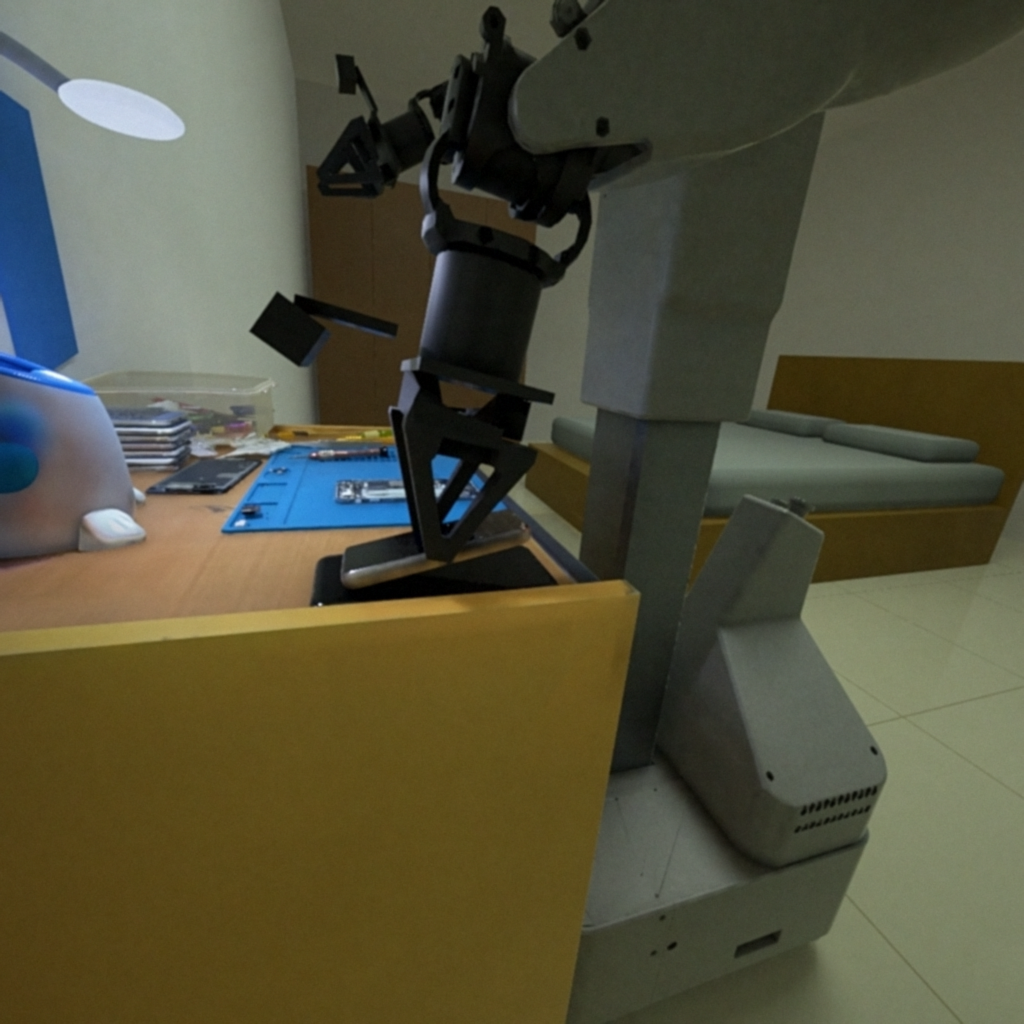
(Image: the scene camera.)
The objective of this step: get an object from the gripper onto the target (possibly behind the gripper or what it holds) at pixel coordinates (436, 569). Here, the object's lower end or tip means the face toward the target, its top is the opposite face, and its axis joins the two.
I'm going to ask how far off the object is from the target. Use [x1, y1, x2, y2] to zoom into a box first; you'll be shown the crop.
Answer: [150, 350, 690, 890]
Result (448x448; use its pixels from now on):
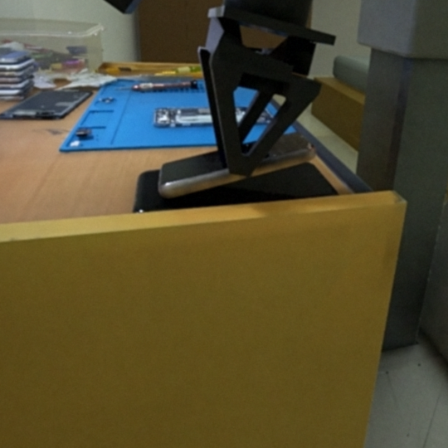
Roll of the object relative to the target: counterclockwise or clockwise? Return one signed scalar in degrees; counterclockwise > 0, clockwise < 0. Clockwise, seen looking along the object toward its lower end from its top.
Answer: -1
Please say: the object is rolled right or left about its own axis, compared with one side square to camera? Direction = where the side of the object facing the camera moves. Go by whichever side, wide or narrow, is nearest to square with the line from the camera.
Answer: right
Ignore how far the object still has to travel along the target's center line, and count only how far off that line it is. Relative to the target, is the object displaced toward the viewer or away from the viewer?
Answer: Toward the viewer
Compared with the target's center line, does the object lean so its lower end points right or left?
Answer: right
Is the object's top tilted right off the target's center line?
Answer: no
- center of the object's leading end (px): [239, 168]
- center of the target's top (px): [237, 182]
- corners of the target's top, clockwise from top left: [139, 169], [311, 159], [342, 195], [132, 214]
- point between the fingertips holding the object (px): [232, 162]
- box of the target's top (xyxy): [132, 159, 342, 214]
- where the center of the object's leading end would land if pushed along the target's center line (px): [239, 184]
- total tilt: 13 degrees
